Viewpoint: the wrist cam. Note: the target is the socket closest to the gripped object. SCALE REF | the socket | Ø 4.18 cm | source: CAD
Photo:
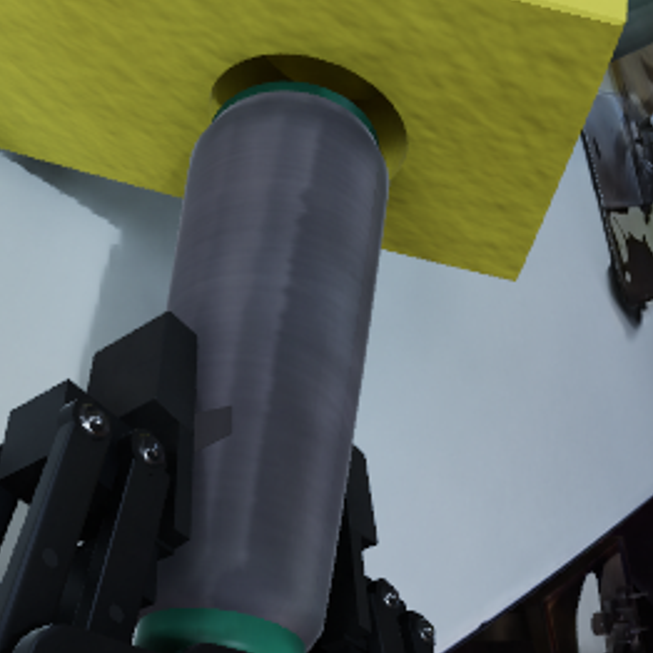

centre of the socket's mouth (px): [306, 130]
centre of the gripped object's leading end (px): [293, 150]
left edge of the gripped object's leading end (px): [208, 128]
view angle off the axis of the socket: 50°
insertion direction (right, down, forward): [0.23, -0.70, 0.68]
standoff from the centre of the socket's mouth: 6.1 mm
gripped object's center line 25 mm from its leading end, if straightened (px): [258, 249]
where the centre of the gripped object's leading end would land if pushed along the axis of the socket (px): [300, 127]
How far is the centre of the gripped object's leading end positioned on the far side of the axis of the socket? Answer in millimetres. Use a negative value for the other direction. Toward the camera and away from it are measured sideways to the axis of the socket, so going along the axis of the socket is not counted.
-0.1
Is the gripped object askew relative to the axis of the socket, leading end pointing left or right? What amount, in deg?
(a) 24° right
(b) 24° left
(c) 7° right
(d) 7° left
d
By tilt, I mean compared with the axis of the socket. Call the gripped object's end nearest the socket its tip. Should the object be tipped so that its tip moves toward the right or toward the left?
Its tip should move toward the right.
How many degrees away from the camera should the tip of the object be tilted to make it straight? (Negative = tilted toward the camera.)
-10°
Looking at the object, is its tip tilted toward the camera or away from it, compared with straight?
away
